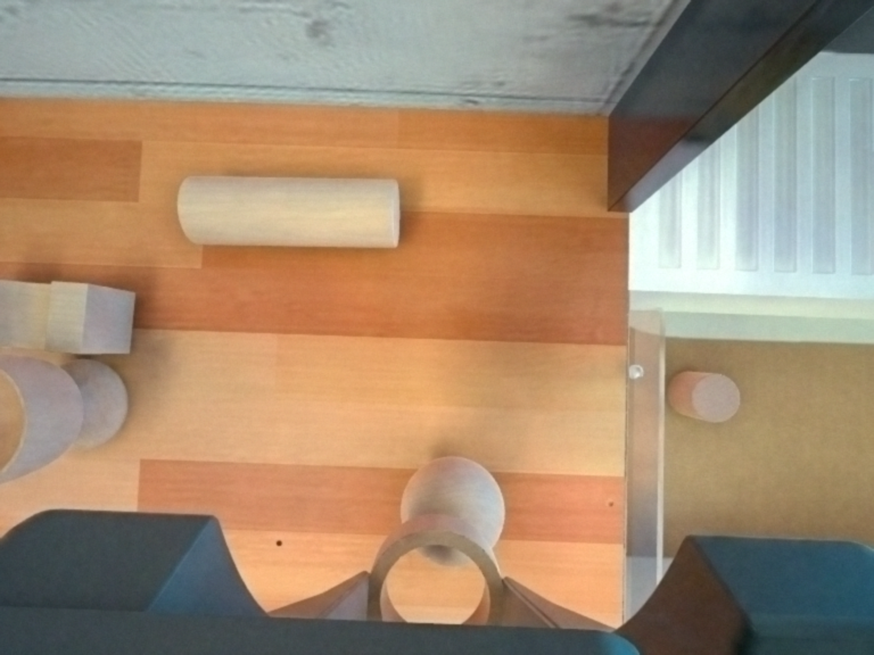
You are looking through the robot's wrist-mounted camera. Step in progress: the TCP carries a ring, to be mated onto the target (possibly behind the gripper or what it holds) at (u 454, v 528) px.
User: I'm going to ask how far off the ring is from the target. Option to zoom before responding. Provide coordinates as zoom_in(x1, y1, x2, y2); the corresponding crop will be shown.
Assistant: zoom_in(320, 435, 540, 655)
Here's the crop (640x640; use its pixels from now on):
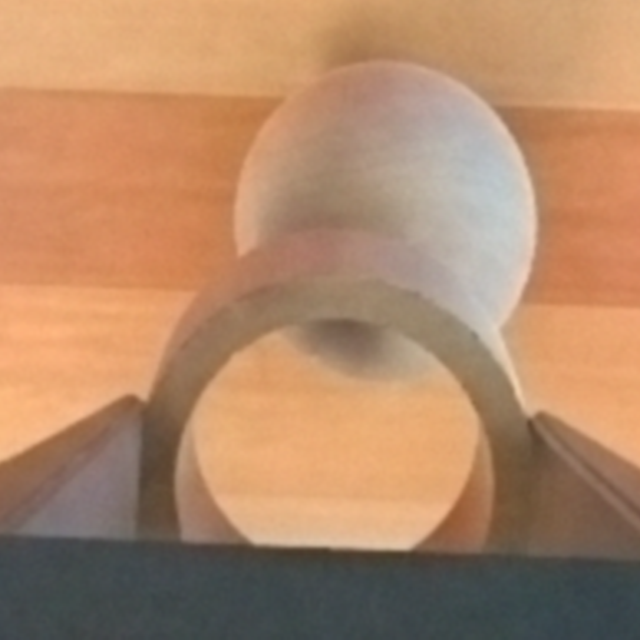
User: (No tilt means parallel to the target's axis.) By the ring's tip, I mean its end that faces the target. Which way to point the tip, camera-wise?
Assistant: Toward the camera.
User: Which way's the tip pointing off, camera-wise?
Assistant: Away from the camera.
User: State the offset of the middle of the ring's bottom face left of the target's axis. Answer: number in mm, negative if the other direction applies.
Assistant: 7
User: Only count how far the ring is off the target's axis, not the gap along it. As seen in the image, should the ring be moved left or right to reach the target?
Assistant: Right
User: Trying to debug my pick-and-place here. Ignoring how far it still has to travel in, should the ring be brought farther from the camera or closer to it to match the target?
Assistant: Closer
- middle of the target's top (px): x=389, y=271
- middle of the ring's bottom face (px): x=335, y=418
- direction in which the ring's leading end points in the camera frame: [0.00, 0.09, 1.00]
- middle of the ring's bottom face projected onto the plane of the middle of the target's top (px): x=336, y=363
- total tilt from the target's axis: 3 degrees
